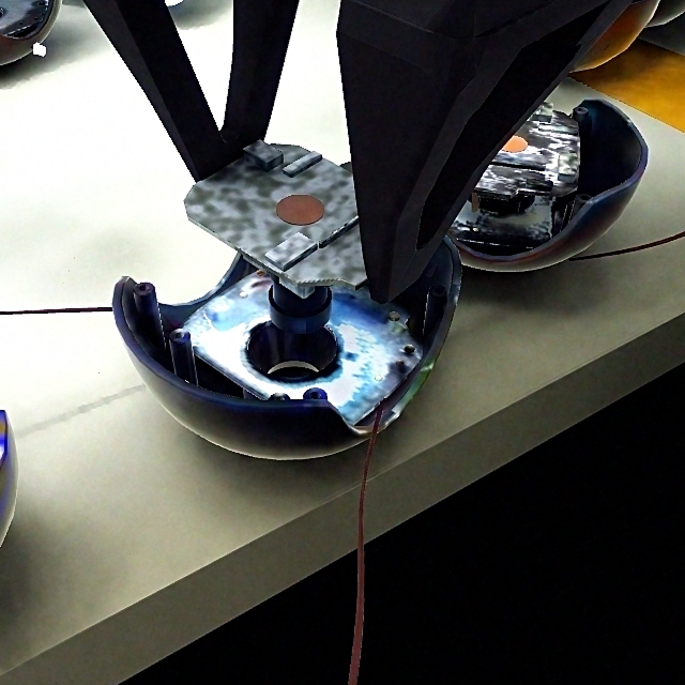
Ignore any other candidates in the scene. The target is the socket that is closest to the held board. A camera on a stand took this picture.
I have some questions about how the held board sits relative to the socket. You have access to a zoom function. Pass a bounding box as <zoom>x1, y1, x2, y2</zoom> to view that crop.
<zoom>150, 100, 430, 380</zoom>
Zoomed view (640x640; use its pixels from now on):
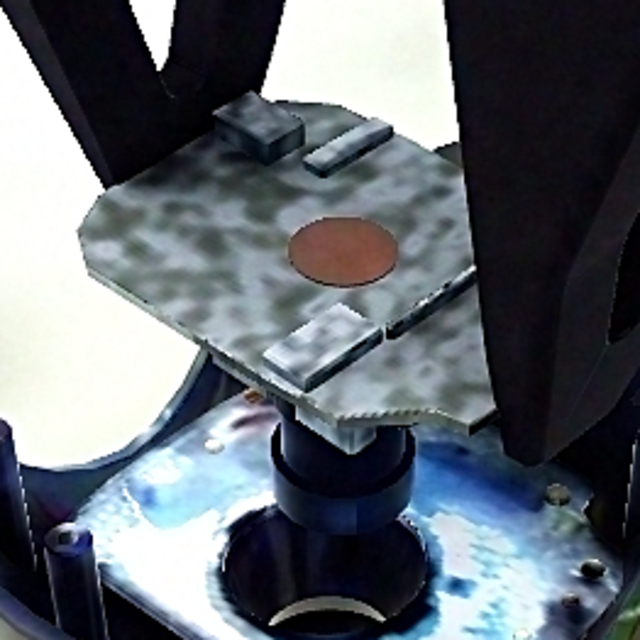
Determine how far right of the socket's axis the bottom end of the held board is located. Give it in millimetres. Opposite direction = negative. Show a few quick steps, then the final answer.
Lower end at (342, 486), socket at (325, 560)
Gap along the axis ≈ 10.1 mm
Pushed straight in, it lands at (344, 551)
Its miss has a component of 18.8 px right
Scale that way ≈ 8.55 px/mm
Offset = 18.8 / 8.55 = 2.2 mm
=> +2.2
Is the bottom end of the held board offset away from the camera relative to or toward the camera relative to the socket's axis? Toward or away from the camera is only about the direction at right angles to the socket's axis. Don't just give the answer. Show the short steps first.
Lower end at (342, 486), socket at (325, 560)
Gap along the axis ≈ 10.1 mm
Pushed straight in, it lands at (344, 551)
Its miss has a component of 8.5 px away from the camera
Scale that way ≈ 5.87 px/mm
Offset = 8.5 / 5.87 = 1.4 mm
=> away
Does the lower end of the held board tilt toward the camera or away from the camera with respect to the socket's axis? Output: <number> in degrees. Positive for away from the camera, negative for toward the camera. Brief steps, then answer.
If it were straight, the held board would be seen about 49° from end-on
It's seen about 45° from end-on
Its upper end leans 49 - 45 = 4° toward the camera, so its lower end points away from the camera
=> +4
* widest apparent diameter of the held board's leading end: 141 px
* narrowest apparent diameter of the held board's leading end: 100 px
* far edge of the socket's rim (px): (324, 492)
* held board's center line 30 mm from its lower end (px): (343, 277)
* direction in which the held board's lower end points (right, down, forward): [-0.04, 0.68, 0.74]
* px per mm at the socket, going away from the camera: 5.9
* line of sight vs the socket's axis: 46°
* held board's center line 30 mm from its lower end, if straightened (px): (338, 265)
